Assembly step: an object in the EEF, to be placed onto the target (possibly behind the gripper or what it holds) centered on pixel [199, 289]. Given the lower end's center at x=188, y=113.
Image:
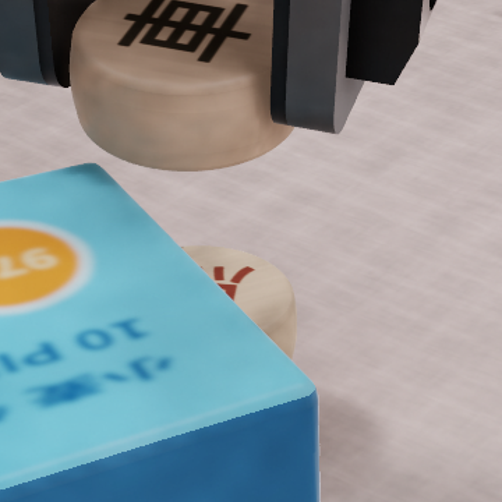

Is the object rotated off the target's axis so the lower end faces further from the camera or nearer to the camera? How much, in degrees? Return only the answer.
further, 6 degrees
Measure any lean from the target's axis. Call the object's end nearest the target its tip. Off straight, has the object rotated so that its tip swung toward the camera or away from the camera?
Away from the camera
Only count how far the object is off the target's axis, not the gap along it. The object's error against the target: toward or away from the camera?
Toward
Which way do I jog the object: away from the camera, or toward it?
away
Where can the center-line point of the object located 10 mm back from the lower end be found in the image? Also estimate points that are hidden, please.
x=187, y=30
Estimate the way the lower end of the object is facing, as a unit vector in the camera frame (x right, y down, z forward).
[0.00, 0.73, 0.68]
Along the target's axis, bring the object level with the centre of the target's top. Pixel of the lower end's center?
x=189, y=344
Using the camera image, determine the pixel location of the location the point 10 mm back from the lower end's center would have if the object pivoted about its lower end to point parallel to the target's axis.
x=188, y=25
